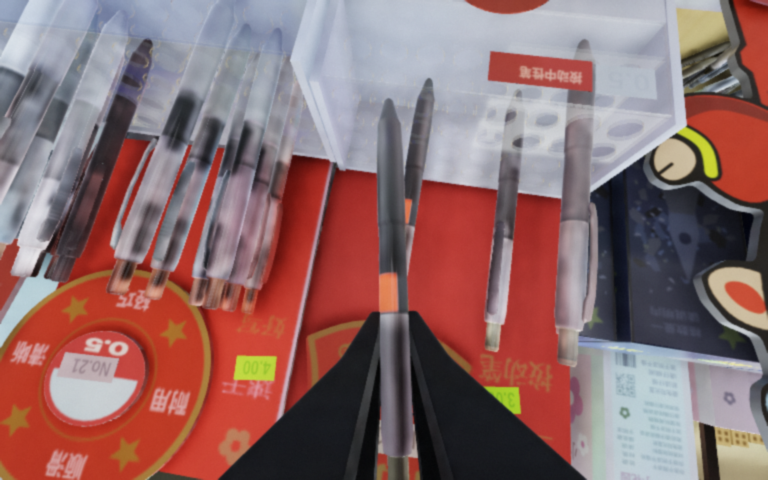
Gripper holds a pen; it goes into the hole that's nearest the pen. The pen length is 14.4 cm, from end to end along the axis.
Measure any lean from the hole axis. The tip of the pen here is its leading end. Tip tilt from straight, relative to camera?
3.1° away from the camera.
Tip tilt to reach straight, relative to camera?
3.1° toward the camera.
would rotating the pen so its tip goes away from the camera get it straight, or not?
no
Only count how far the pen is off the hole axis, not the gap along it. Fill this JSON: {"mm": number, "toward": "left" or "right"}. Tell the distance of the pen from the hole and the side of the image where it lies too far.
{"mm": 1.7, "toward": "right"}
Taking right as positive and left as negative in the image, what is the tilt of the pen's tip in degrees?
-9.9°
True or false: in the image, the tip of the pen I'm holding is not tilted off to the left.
False
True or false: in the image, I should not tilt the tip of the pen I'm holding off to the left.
True
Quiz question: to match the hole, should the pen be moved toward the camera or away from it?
Away from it
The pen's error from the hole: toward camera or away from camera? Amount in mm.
Toward camera, 5.7 mm.
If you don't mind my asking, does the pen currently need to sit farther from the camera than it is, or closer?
farther
